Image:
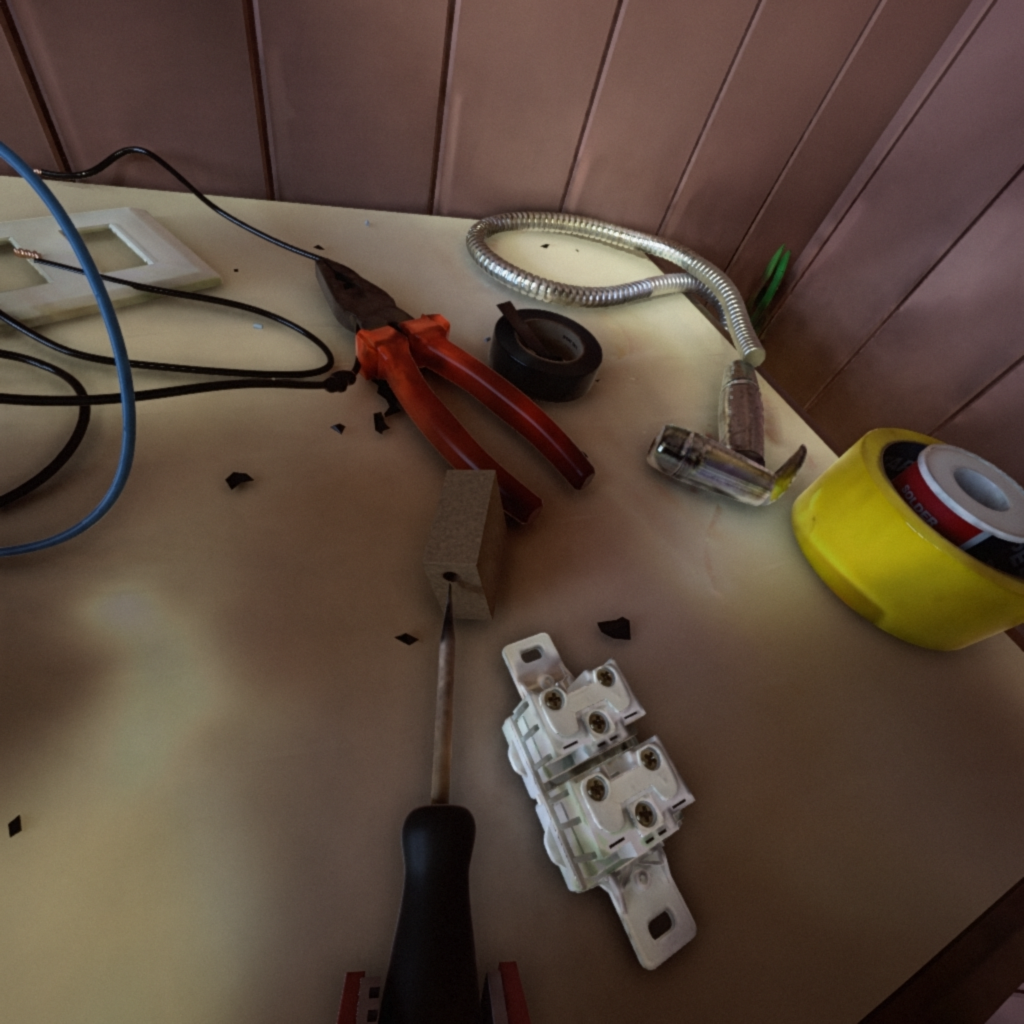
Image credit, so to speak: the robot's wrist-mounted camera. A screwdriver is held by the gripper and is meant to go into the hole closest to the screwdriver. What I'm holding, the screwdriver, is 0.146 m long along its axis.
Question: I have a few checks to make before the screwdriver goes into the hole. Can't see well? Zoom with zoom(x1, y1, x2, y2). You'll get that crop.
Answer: zoom(380, 530, 510, 660)
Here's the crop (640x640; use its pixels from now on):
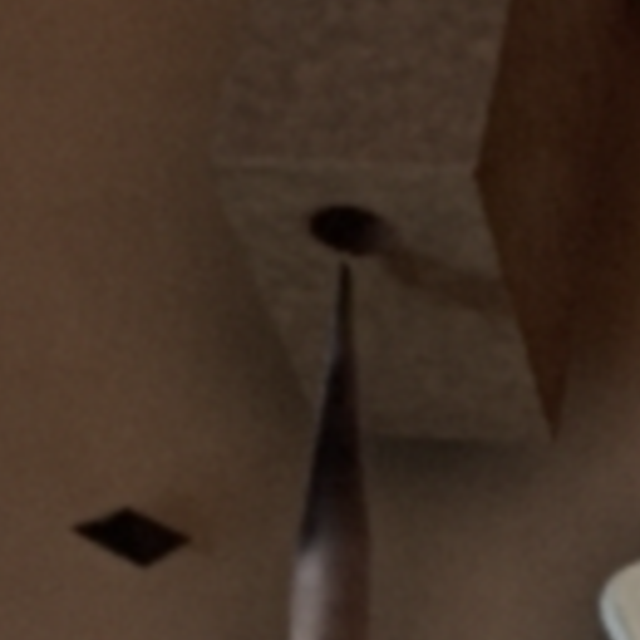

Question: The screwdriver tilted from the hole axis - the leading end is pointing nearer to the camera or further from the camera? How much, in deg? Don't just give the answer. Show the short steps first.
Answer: If it were straight, the screwdriver would be seen about 60° from end-on
It's seen about 61° from end-on
Its back end leans 61 - 60 = 1° further from the camera, so its leading end points nearer to the camera
=> 1° nearer

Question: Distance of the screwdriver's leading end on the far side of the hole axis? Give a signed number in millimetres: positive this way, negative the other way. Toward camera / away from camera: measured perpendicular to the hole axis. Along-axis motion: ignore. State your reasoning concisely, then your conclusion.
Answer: Leading end at (346, 275), hole at (353, 231)
Gap along the axis ≈ 2.3 mm
Pushed straight in, it lands at (353, 246)
Its miss has a component of 15.3 px further from the camera
Scale that way ≈ 7.72 px/mm
Offset = 15.3 / 7.72 = 2.0 mm
=> 2.0
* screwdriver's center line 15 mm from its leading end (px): (336, 485)
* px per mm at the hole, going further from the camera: 7.8
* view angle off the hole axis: 59°
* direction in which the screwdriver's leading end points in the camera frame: [-0.03, -0.79, 0.61]
